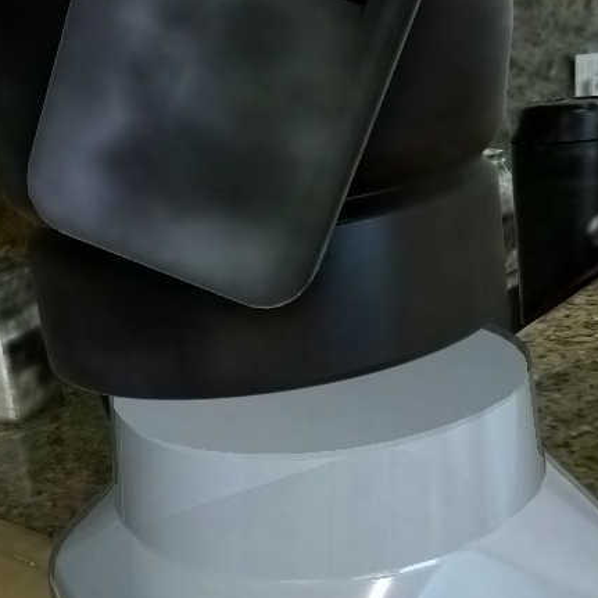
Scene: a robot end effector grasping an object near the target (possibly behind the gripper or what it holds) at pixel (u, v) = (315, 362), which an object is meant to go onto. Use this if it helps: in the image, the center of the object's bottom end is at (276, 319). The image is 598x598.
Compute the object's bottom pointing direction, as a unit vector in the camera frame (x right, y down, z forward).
[0.15, 0.96, 0.23]
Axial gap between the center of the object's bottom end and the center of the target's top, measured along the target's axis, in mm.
3.6 mm
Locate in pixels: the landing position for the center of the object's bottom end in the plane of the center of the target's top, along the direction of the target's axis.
(279, 351)
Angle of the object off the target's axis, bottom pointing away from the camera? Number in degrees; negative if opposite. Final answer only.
-1
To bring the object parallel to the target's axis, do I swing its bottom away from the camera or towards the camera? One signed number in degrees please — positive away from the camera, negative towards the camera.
1
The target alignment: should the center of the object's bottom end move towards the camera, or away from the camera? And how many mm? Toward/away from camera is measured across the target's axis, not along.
towards, 4.4 mm
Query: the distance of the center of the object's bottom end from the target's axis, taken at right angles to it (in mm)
5.7 mm
